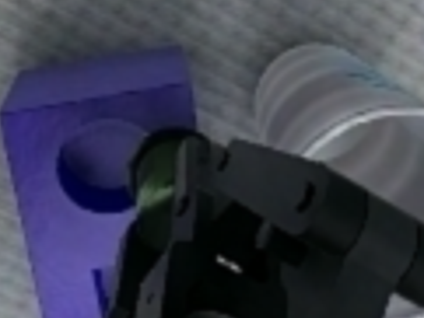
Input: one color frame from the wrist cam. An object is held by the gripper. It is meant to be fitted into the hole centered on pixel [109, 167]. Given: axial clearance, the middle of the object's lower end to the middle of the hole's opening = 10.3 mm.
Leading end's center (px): (176, 172)
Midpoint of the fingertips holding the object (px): (182, 211)
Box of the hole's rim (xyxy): [56, 118, 160, 214]
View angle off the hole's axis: 30°
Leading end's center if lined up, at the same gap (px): (107, 183)
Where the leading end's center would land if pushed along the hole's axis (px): (174, 157)
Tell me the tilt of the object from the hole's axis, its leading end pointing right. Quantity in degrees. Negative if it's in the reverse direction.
4
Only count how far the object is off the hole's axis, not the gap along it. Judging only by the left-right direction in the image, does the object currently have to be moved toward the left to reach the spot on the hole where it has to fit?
Yes
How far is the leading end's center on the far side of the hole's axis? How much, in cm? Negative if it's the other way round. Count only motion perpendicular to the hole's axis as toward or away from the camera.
-0.25
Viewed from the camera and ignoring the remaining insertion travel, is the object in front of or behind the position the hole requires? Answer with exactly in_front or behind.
in_front
